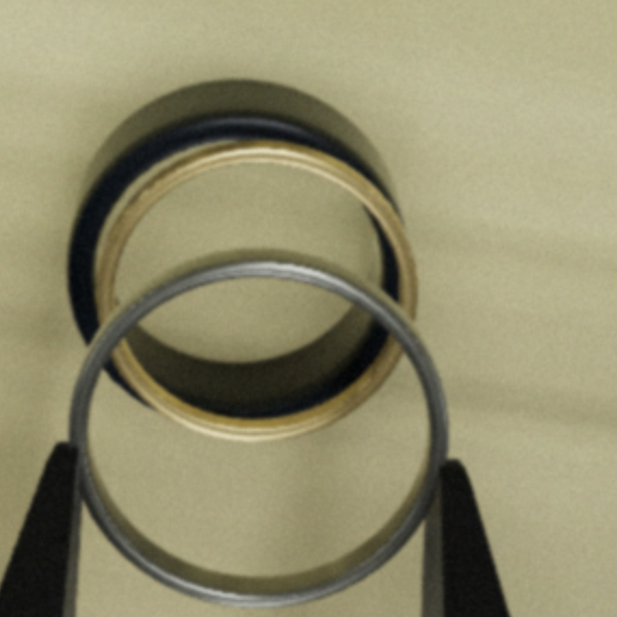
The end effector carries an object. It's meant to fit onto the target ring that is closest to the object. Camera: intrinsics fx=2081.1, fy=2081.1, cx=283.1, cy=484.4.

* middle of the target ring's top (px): [257, 301]
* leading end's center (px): [258, 424]
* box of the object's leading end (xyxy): [70, 245, 445, 590]
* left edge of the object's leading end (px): [71, 432]
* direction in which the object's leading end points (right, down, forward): [-0.01, -0.42, 0.91]
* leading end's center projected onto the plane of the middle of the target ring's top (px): [250, 262]
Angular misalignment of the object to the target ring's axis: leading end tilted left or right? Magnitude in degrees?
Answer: 1 degree right
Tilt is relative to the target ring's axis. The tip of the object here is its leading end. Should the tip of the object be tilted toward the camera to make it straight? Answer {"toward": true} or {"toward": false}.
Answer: {"toward": true}
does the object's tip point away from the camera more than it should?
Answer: yes
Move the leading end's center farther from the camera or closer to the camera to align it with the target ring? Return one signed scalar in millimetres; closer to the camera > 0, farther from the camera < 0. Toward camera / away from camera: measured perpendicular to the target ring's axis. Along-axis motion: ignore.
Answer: -2.8
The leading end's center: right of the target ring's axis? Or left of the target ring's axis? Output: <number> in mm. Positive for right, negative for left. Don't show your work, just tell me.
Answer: -0.3
